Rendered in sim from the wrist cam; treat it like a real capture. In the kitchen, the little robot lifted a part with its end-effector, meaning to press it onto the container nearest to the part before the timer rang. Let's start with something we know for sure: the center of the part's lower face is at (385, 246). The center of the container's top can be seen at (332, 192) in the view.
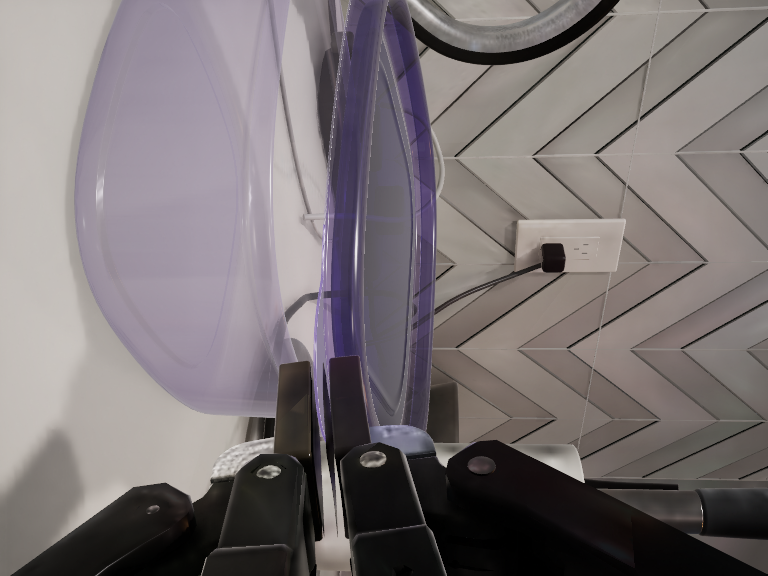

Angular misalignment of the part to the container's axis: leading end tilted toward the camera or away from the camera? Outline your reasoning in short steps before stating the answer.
If it were straight, the part would be seen about 85° from end-on
It's seen about 80° from end-on
Its rear end leans 85 - 80 = 5° toward the camera, so its leading end points away from the camera
Final answer: away
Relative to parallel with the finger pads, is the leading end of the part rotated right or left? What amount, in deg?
left, 74 degrees
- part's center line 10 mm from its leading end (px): (411, 246)
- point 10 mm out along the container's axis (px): (358, 191)
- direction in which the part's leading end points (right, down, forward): [-0.98, 0.00, 0.18]
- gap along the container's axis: 19.3 mm
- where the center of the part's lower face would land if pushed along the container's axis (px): (334, 247)
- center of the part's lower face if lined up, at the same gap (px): (383, 191)
